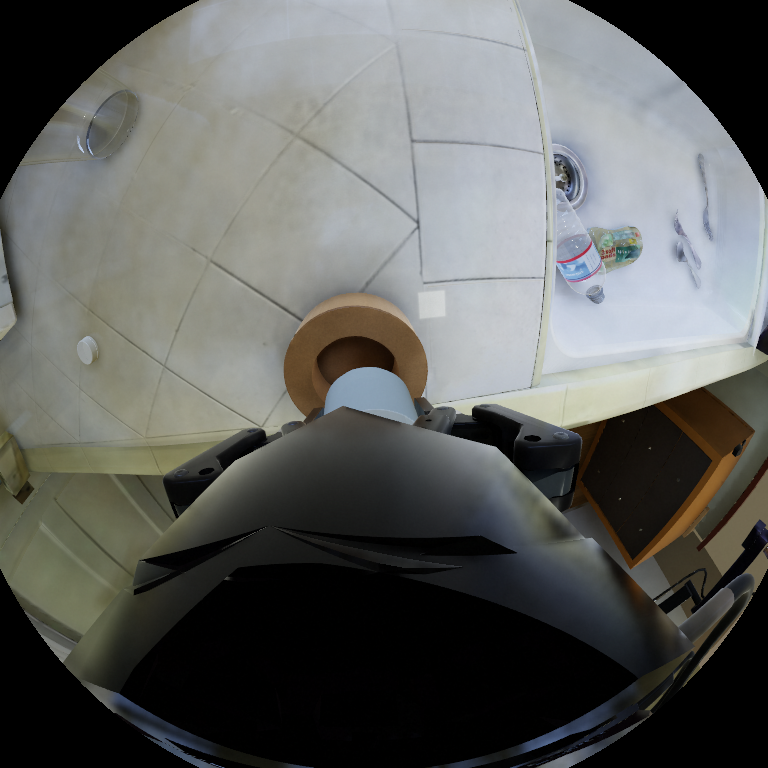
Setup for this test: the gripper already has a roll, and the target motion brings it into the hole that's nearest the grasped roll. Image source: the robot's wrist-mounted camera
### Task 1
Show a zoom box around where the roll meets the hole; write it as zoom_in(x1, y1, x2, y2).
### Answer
zoom_in(260, 300, 480, 520)
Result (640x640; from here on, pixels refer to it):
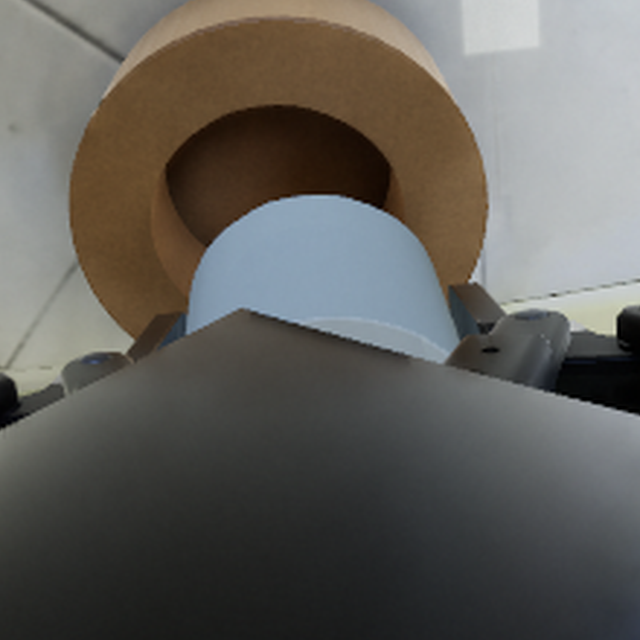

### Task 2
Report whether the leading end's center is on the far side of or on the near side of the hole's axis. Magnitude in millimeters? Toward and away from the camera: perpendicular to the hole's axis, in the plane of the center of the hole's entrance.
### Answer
far side, 16 mm

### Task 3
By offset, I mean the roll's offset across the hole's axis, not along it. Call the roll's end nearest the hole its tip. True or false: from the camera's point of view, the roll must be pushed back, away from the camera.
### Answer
False

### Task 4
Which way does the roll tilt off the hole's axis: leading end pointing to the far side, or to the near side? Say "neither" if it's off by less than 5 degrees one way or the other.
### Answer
neither

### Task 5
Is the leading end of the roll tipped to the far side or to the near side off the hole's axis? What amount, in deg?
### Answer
far side, 1 degree

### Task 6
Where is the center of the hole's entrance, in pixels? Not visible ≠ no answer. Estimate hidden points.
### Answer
(278, 225)

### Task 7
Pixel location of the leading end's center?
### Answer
(314, 307)

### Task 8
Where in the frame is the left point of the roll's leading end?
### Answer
(189, 313)

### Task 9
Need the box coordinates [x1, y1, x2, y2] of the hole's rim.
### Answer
[150, 104, 404, 330]

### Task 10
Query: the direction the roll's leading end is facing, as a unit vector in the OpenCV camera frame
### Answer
[-0.11, -0.47, 0.87]

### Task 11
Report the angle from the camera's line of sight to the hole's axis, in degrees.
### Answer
28 degrees

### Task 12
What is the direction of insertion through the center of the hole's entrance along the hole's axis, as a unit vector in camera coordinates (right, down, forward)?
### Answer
[-0.08, -0.49, 0.87]

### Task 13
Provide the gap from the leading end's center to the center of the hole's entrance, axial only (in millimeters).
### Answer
10 mm

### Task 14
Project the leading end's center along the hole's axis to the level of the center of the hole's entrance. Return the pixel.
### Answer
(313, 284)

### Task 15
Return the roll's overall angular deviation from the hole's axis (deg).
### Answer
2 degrees
